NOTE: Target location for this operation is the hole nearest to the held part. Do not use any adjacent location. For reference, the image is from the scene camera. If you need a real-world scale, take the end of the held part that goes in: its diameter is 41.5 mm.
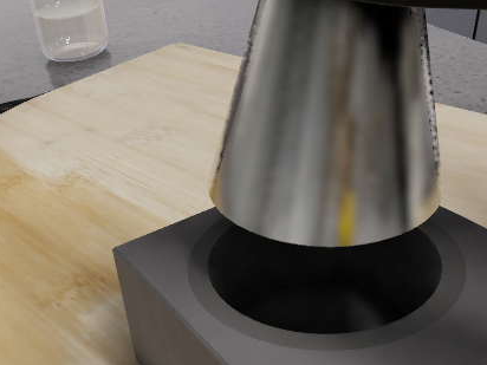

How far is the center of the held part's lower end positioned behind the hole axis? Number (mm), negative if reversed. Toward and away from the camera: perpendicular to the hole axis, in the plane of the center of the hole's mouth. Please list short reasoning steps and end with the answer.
Lower end at [321, 181], hole at [320, 258]
Gap along the axis ≈ 13.4 mm
Pushed straight in, it lands at [318, 242]
Its miss has a component of 16.1 px away from the viewer
Scale that way ≈ 2.94 px/mm
Offset = 16.1 / 2.94 = 5.5 mm
Final answer: +5.5
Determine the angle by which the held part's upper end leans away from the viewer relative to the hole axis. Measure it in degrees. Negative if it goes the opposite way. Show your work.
If it were straight, the held part would be seen about 62° from end-on
It's seen about 60° from end-on
Its upper end leans 62 - 60 = 2° toward the viewer, so its lower end points away from the viewer
Final answer: -2
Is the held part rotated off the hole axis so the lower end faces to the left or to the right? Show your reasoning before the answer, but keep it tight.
Lower end at [321, 181]
20 mm back along its center line: [331, 71]
If it were straight, that would be at [325, 70]
The difference has a component of 6.2 px to the right
At about 6.39 px/mm, that's 6.2 / 6.39 = 1.0 mm
Its upper end leans asin(1.0 / 20) = 3° that way, so its lower end points to the left
Final answer: left
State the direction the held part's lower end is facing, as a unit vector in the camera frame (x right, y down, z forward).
[0.08, 0.74, 0.67]
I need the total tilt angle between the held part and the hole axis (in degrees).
3°
